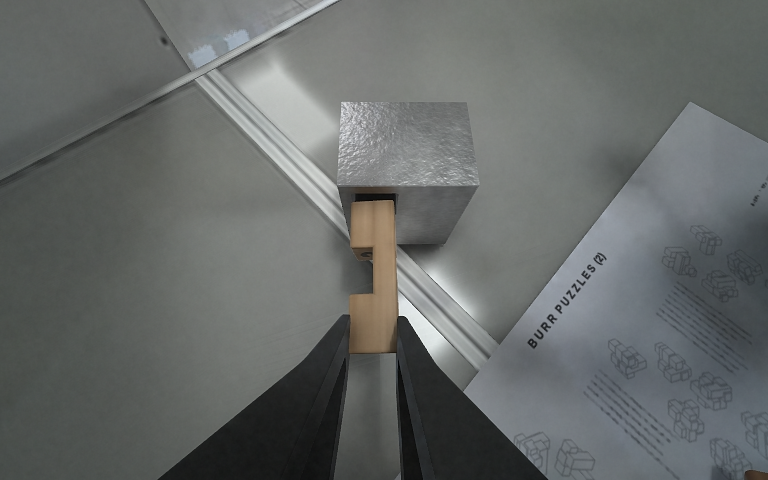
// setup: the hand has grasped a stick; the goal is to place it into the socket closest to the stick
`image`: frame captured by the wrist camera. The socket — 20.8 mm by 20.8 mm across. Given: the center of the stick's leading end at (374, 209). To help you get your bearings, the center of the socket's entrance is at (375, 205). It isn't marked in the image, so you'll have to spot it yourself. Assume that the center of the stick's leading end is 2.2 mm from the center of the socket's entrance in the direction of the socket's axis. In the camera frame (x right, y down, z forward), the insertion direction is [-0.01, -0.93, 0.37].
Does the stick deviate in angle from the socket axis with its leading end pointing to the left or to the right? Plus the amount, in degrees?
0 deg
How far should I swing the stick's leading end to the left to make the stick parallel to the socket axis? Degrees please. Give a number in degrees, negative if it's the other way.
0
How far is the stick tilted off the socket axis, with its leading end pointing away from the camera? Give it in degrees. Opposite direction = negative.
-1
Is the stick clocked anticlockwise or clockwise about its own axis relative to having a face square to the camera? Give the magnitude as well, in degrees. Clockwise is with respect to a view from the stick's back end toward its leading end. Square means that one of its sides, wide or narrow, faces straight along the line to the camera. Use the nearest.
anticlockwise, 6 deg
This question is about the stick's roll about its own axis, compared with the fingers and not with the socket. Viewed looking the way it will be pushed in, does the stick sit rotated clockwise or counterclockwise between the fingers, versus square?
counterclockwise
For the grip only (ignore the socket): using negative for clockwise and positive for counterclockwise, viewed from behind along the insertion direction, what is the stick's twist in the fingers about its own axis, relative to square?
5°
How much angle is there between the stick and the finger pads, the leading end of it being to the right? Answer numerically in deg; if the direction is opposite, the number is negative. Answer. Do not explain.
-3
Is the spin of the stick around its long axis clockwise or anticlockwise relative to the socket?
anticlockwise
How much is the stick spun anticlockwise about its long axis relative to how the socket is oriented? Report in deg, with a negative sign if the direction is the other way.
5
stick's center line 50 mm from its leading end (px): (375, 321)
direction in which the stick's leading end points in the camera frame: [-0.02, -0.93, 0.36]
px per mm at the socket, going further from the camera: 1.0
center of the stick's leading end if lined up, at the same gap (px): (375, 209)
